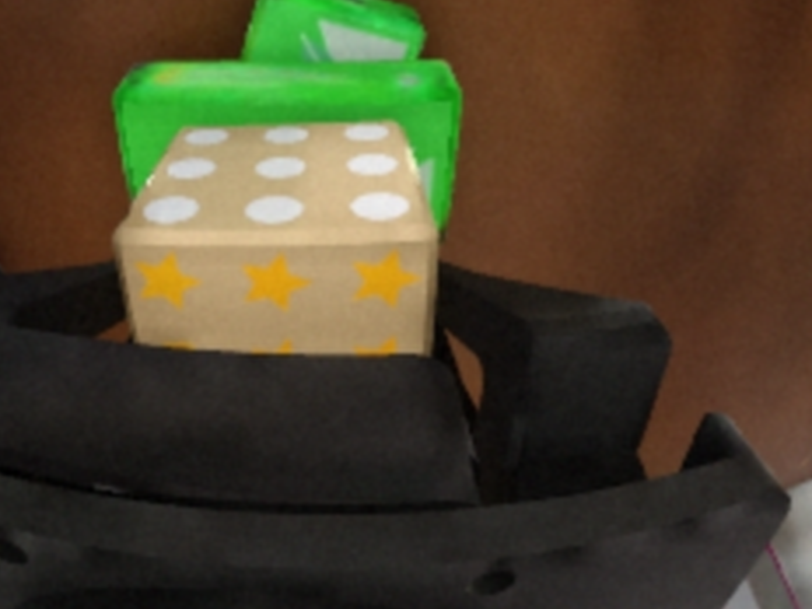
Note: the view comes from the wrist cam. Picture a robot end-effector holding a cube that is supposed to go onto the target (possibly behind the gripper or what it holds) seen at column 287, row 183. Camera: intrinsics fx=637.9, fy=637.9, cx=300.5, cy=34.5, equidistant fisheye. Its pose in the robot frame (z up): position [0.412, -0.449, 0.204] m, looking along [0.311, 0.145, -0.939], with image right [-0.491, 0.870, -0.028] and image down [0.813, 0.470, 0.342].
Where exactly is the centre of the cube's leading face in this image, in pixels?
(293, 222)

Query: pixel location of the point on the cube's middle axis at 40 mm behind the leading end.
(284, 319)

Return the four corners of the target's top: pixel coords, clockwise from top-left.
(113, 97), (460, 96), (443, 252), (139, 249)

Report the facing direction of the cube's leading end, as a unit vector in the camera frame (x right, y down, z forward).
[0.04, -0.20, 0.98]

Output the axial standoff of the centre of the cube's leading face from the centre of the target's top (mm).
5 mm

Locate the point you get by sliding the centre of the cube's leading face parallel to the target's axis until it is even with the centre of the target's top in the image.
(294, 210)

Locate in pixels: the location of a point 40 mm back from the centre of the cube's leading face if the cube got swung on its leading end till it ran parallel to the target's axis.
(286, 340)

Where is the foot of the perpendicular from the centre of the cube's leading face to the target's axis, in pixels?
(286, 195)

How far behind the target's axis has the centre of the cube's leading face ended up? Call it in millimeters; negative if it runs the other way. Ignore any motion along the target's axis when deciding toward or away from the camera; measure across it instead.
8

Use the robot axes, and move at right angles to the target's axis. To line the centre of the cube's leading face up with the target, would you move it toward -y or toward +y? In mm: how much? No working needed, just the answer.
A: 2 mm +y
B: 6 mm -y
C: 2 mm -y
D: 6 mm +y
B

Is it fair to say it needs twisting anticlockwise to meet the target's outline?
No

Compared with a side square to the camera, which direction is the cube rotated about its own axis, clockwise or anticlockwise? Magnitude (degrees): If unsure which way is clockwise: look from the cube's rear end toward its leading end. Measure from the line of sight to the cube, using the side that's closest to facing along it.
anticlockwise, 8°

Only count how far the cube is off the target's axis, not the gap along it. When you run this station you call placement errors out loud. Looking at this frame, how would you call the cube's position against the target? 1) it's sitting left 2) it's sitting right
2

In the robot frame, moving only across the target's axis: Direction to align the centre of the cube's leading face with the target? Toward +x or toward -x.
-x

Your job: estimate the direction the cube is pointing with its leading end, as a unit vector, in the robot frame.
[0.12, 0.08, -0.99]

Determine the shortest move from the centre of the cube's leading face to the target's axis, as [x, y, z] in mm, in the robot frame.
[-6.3, -5.6, 0.0]

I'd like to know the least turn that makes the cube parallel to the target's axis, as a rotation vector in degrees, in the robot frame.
[-4, 7, 0]

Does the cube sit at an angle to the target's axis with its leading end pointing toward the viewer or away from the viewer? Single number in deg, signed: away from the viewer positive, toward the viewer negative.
8
